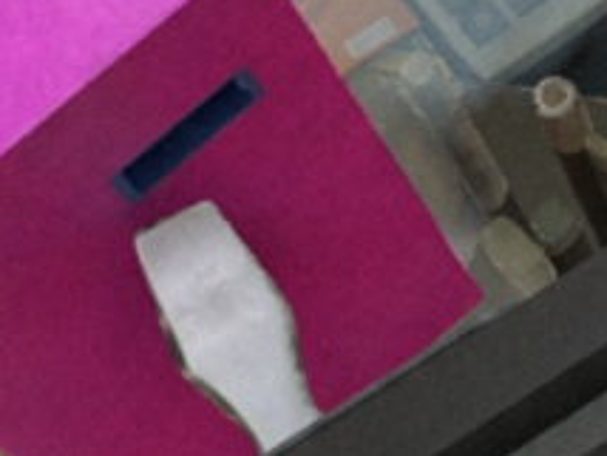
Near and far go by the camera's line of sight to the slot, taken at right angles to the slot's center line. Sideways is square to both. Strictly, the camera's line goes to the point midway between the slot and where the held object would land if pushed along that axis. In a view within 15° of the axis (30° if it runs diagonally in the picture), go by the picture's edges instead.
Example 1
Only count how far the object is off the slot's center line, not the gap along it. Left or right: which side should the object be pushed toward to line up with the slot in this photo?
right
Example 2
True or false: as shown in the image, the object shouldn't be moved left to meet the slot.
True
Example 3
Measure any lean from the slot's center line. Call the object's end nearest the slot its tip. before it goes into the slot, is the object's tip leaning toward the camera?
yes
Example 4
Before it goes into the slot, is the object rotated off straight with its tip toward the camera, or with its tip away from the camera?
It's rotated with its tip toward the camera.
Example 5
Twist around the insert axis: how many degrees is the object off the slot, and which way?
6°, clockwise
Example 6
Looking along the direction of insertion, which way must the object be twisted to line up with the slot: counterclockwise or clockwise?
counterclockwise
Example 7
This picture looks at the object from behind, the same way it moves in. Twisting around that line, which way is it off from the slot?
Clockwise.
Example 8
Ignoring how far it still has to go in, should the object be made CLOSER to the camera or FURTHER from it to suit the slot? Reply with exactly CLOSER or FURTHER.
CLOSER
